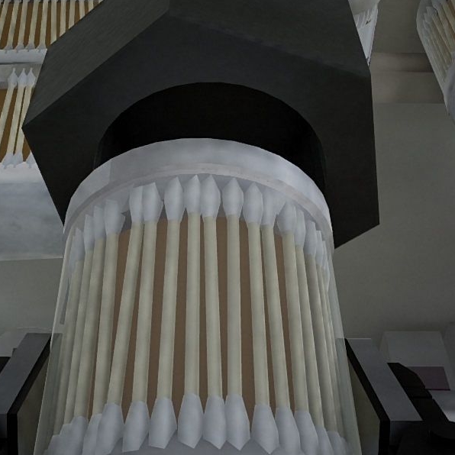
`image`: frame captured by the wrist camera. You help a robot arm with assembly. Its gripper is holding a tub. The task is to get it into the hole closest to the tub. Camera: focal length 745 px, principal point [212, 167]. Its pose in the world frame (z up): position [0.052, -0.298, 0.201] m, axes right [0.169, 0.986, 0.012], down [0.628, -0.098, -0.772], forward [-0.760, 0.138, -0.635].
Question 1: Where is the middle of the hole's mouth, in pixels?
[210, 180]
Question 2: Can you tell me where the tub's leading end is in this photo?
[198, 230]
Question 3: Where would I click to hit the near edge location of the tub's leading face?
[198, 134]
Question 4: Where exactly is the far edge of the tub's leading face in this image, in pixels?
[198, 304]
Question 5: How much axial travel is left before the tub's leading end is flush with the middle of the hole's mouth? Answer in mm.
24.8 mm
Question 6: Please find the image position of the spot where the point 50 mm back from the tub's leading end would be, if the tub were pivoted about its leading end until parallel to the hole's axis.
[194, 428]
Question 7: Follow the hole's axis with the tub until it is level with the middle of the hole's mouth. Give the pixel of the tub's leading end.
[199, 161]
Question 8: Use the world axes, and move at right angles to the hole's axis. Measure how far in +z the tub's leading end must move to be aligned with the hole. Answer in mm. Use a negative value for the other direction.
-6.2
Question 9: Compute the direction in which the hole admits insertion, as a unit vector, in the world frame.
[-0.99, 0.17, 0.00]
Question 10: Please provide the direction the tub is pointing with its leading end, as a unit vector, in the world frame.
[-0.98, 0.15, 0.11]
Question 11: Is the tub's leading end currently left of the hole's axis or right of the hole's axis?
Left
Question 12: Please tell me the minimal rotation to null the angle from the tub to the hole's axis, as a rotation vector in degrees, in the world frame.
[-1, -6, -1]
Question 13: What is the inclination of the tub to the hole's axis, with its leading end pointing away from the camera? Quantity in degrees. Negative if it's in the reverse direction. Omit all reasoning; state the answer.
-6
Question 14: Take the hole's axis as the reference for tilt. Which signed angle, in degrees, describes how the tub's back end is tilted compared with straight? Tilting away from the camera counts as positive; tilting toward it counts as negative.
+6°
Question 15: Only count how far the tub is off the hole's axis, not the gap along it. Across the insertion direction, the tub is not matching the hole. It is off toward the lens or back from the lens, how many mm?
Toward the lens, 6.2 mm.
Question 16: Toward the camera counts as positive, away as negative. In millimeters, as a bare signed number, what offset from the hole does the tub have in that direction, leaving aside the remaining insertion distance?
6.2
